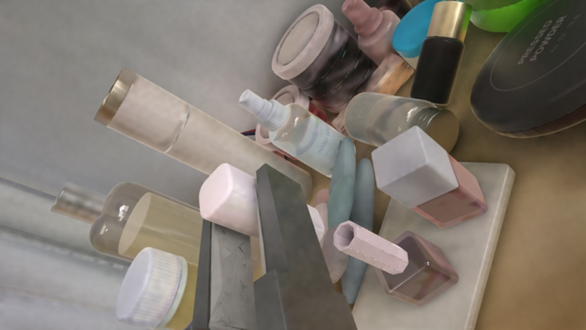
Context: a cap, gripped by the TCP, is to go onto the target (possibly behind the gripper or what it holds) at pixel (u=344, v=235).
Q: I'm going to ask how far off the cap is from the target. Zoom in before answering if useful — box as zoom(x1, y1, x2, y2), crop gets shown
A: zoom(180, 80, 430, 330)
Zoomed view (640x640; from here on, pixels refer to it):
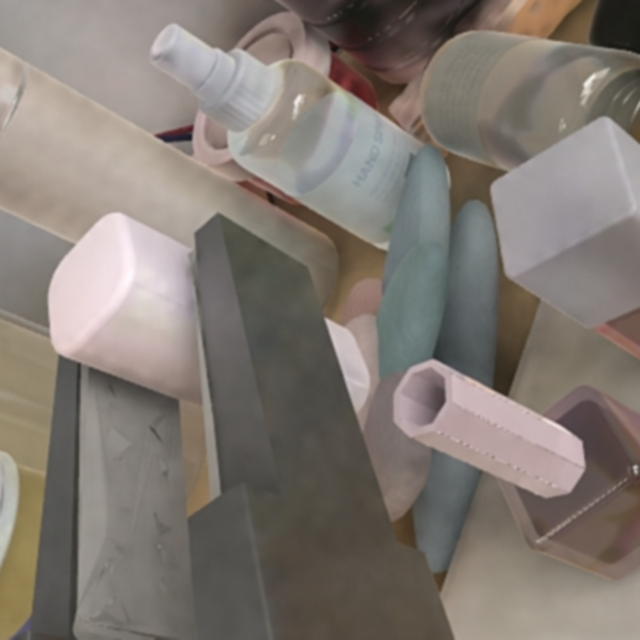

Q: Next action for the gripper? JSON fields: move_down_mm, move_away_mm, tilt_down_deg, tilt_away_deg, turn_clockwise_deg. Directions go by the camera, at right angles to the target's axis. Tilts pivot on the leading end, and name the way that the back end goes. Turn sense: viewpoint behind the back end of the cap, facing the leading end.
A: {"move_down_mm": -4.9, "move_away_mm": 8.8, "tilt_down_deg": 0, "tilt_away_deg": 5, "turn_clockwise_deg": 0}

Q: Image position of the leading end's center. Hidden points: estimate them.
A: (324, 386)

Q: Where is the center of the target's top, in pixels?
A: (422, 397)

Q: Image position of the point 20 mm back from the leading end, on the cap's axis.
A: (227, 342)

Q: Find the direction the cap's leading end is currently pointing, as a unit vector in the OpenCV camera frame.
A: [0.69, 0.41, 0.59]

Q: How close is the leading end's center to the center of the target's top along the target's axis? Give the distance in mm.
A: 27.6 mm

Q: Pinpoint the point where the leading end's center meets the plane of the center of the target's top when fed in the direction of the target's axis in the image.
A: (444, 440)

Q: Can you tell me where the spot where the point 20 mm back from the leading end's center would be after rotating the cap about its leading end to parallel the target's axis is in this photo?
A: (220, 339)
